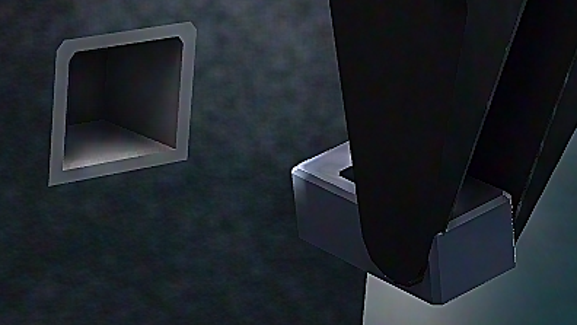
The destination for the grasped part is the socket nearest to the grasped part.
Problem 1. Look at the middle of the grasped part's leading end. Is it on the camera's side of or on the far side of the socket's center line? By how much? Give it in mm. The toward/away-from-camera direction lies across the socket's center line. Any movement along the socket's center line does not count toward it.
Far side, 11 mm

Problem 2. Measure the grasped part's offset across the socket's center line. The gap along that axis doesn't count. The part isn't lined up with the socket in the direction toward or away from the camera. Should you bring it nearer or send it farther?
Nearer

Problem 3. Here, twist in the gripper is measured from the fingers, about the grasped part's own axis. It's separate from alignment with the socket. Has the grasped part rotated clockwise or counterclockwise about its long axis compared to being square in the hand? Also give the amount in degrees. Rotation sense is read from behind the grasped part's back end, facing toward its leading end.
Counterclockwise, 17.2°

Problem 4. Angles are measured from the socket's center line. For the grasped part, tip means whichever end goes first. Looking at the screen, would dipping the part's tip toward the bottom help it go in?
Yes

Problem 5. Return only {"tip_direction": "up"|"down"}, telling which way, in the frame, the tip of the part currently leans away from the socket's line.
{"tip_direction": "up"}

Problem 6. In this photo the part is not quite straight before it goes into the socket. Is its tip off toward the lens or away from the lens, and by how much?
Away from the lens, 2.4°

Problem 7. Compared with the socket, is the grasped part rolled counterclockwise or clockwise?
Counterclockwise

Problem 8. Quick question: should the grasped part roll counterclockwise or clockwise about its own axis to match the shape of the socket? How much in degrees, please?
Clockwise, 14.2°

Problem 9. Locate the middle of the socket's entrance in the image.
[123, 102]

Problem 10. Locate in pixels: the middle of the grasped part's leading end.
[331, 181]

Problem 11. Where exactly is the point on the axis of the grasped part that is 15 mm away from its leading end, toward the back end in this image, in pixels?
[440, 232]

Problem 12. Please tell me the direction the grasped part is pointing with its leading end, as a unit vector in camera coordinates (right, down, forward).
[-0.52, -0.24, 0.82]

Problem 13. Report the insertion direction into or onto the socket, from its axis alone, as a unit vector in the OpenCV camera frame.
[-0.57, -0.21, 0.79]

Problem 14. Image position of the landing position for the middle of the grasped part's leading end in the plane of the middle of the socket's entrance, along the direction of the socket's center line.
[196, 128]

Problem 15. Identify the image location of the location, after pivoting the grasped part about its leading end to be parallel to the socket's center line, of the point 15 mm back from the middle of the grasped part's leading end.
[447, 227]

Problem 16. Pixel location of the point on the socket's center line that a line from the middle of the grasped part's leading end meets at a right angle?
[258, 155]
